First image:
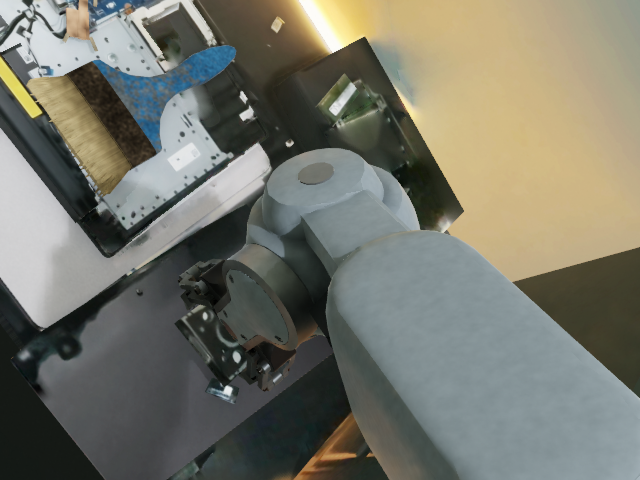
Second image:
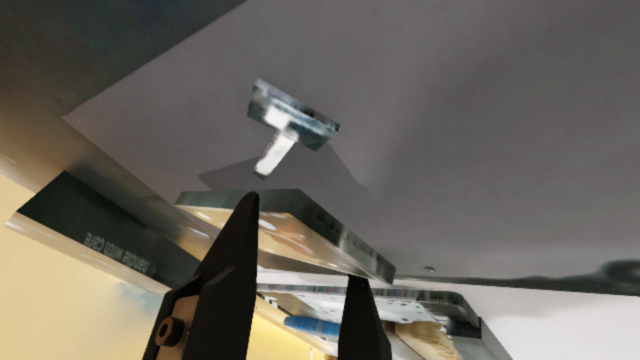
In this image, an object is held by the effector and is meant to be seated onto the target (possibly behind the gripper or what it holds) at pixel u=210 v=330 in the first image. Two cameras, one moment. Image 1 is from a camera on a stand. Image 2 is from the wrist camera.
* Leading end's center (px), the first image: (231,329)
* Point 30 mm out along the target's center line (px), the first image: (224,324)
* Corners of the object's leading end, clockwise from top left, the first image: (174,323), (238,277), (283,334), (223,386)
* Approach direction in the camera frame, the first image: [-0.56, 0.26, 0.79]
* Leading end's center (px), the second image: (278,224)
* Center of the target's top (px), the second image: (315,206)
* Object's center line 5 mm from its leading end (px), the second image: (273,234)
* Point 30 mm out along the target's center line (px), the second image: (295,260)
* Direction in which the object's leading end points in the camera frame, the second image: [0.34, -0.85, 0.40]
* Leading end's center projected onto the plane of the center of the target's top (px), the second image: (290,197)
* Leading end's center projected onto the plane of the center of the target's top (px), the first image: (223,332)

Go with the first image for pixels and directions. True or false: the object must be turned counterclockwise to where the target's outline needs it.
False

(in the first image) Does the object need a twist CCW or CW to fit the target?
It needs a 4° twist CW.

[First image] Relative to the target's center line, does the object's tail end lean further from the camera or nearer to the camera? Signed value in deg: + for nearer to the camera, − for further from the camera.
-7

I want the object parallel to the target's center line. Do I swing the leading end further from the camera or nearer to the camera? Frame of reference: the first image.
Further

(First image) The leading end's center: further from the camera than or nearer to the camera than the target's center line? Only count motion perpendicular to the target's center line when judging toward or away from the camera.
Further

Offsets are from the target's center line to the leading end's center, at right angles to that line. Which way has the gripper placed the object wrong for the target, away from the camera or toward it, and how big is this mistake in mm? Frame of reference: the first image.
Away from the camera, 12.4 mm.

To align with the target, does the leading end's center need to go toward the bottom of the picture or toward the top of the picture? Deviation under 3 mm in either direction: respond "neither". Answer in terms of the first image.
Up

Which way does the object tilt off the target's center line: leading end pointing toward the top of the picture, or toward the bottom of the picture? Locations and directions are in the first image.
Down

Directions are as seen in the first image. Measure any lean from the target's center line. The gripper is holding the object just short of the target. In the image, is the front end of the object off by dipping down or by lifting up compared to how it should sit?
down

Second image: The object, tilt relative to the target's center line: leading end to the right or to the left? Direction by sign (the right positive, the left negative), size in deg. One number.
0
